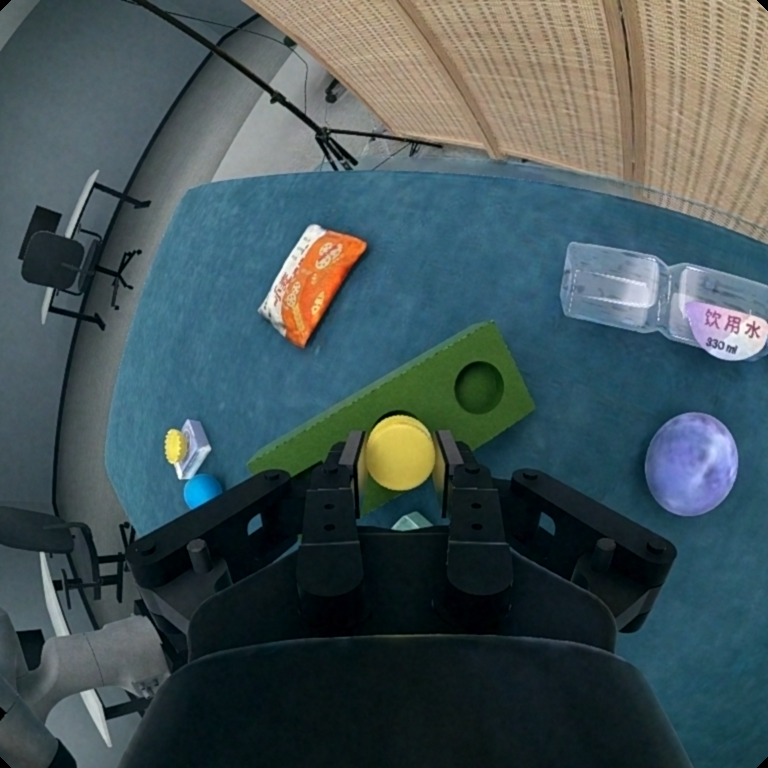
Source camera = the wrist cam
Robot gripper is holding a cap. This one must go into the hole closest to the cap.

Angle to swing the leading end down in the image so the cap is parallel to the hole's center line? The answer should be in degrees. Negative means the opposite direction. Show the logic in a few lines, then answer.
Leading end at (400, 446)
10 mm back along its center line: (400, 452)
If it were straight, that would be at (403, 452)
The difference has a component of 0.2 px up in the image
At about 2.19 px/mm, that's 0.2 / 2.19 = 0.1 mm
Its rear end leans asin(0.1 / 10) = 1° that way, so its leading end points down in the image
Answer: -1
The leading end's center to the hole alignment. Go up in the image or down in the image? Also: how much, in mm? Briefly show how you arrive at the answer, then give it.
Leading end at (400, 446), hole at (398, 437)
Gap along the axis ≈ 34.1 mm
Pushed straight in, it lands at (390, 431)
Its miss has a component of 5.8 px up in the image
Scale that way ≈ 1.75 px/mm
Offset = 5.8 / 1.75 = 3.3 mm
Answer: 3.3 mm down
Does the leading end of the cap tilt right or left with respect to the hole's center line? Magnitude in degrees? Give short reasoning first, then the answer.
Leading end at (400, 446)
10 mm back along its center line: (400, 452)
If it were straight, that would be at (403, 452)
The difference has a component of 3.3 px left
At about 2.26 px/mm, that's 3.3 / 2.26 = 1.5 mm
Its rear end leans asin(1.5 / 10) = 9° that way, so its leading end points right
Answer: 9 deg right
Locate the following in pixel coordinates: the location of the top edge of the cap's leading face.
(400, 415)
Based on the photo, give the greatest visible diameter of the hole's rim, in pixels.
56
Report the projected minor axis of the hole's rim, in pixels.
53
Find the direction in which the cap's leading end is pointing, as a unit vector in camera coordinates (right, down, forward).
[0.04, -0.07, 1.00]
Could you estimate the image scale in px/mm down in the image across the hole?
1.7
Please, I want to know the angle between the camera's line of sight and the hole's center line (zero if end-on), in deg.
15
